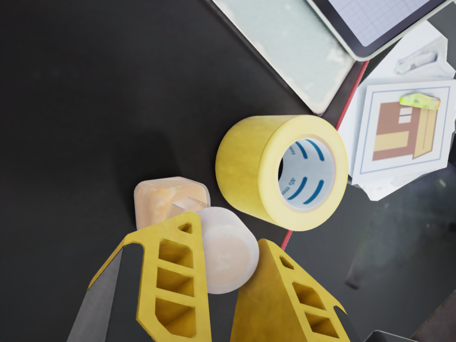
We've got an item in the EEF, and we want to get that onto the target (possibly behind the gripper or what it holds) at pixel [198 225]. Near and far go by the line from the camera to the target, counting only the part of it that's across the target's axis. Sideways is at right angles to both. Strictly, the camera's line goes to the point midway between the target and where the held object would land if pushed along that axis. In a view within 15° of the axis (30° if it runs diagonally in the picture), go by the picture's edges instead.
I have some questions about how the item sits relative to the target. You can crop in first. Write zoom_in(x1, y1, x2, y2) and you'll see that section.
zoom_in(120, 150, 300, 330)
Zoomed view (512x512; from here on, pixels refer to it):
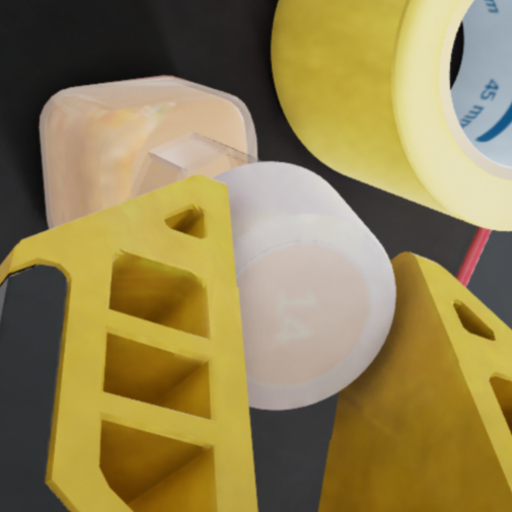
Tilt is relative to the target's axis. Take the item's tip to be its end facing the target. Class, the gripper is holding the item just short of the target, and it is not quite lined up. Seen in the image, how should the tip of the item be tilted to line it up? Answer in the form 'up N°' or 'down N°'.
down 14°
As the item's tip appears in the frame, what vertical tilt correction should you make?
Tip tilted down
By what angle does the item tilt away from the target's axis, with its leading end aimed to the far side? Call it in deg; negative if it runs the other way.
+6
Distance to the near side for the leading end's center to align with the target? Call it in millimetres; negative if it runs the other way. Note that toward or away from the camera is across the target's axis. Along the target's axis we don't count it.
-6.9
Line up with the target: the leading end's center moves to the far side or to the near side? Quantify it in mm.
6.9 mm to the far side
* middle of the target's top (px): [223, 214]
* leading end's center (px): [259, 253]
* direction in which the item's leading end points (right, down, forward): [-0.30, -0.26, 0.92]
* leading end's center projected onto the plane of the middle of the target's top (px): [184, 210]
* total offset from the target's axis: 7.3 mm
